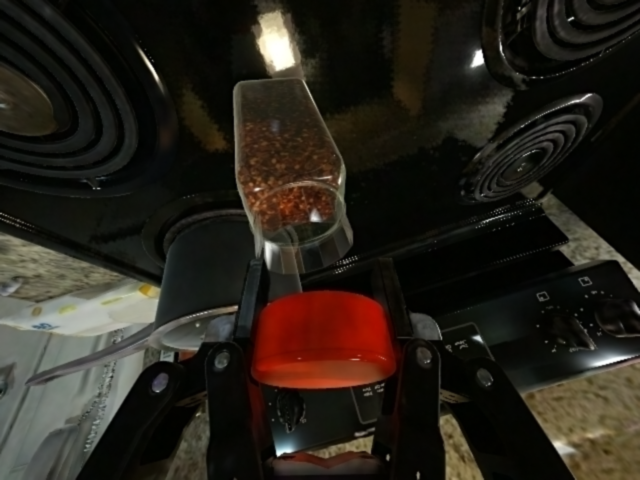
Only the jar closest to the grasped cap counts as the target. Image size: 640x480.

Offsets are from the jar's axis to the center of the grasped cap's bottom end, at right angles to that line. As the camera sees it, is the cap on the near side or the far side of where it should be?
the far side

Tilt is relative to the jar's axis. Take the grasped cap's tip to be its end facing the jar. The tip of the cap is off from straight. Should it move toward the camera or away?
toward

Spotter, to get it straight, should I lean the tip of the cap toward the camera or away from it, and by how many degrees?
Toward the camera, 9.8°

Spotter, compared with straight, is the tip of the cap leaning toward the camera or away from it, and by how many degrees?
Away from the camera, 9.8°

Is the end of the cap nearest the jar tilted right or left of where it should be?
right
